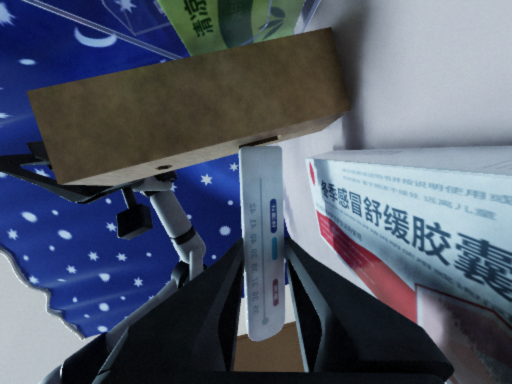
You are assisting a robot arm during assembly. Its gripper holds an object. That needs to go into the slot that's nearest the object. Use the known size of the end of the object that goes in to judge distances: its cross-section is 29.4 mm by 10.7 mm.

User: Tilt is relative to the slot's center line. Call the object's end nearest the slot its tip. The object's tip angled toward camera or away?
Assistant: toward

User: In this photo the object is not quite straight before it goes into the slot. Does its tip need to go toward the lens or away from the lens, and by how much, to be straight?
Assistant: Away from the lens, 2°

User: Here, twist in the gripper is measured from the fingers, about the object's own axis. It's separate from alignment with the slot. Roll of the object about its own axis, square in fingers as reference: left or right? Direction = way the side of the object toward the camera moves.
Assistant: Right

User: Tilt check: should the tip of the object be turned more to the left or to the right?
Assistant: left

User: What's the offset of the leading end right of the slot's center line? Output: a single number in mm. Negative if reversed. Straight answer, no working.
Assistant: 0

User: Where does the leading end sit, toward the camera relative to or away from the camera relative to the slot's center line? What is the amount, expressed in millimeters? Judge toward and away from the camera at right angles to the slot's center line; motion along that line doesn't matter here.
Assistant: Unclear from this view: probably between 12 mm toward and 0 mm. A closer look or another angle would help.

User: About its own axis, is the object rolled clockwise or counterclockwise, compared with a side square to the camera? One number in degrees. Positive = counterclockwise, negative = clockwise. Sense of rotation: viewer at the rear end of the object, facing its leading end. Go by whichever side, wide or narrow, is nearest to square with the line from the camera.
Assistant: -19

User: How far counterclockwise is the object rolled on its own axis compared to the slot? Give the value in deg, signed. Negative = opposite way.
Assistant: -11

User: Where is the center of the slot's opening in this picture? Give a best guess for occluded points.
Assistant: [259, 142]

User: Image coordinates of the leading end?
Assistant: [260, 146]

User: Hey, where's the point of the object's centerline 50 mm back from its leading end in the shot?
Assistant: [262, 218]

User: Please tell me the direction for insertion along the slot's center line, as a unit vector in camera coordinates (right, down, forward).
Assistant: [-0.27, -0.96, -0.04]

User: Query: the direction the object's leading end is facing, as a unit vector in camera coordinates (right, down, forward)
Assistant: [-0.04, -0.99, -0.11]

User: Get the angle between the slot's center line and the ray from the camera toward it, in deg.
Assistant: 76°

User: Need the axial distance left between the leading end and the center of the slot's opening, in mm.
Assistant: 3 mm

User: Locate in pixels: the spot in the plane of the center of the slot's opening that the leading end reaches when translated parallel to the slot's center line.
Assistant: [259, 141]
